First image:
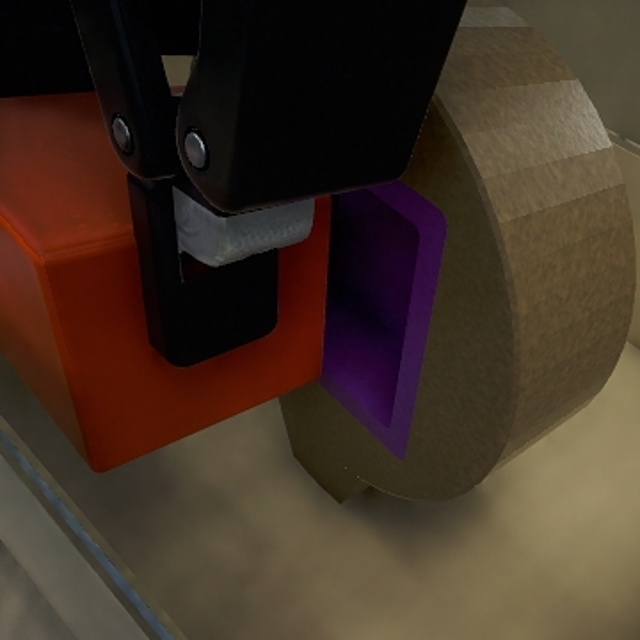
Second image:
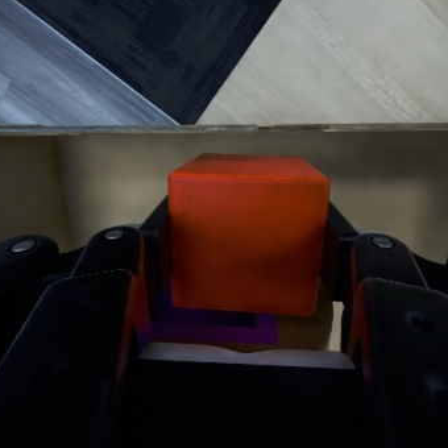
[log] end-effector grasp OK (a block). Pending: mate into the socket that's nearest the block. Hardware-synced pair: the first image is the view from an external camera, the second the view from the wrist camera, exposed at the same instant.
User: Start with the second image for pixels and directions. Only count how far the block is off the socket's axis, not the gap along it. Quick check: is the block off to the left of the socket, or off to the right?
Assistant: It's off to the right.

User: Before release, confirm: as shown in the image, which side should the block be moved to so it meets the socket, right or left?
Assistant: Left
